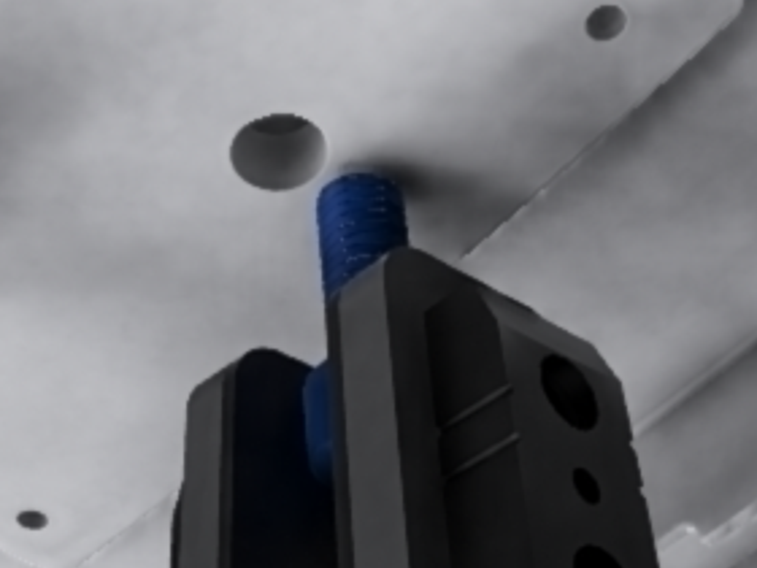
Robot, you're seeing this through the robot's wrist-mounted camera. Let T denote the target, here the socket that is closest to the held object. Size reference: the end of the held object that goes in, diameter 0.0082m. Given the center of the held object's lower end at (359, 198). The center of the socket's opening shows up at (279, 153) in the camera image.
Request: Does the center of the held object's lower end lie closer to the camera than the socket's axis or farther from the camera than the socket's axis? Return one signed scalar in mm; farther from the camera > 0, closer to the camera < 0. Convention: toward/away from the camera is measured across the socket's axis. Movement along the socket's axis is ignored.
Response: 5.0

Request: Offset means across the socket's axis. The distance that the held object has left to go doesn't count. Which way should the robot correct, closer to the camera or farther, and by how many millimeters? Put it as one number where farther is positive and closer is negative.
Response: -5.0 mm

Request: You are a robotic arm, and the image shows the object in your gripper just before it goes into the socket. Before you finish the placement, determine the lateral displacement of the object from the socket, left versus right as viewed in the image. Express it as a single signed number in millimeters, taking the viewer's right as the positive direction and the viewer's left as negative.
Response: +7.0 mm

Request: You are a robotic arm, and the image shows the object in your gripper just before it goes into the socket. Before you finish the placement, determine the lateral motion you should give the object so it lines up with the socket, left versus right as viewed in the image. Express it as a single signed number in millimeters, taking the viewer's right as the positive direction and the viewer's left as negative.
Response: -7.0 mm

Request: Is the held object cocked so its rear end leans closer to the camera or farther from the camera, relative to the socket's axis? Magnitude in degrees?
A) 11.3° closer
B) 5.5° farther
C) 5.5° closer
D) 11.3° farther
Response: D

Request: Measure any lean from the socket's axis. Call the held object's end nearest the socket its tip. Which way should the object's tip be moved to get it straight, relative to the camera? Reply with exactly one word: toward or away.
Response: away
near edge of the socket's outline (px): (275, 115)
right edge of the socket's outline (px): (327, 149)
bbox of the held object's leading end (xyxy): [315, 170, 403, 224]
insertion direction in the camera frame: [-0.07, -0.48, 0.88]
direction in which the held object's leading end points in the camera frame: [-0.07, -0.64, 0.77]
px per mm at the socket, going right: 10.8
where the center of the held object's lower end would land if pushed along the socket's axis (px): (357, 187)
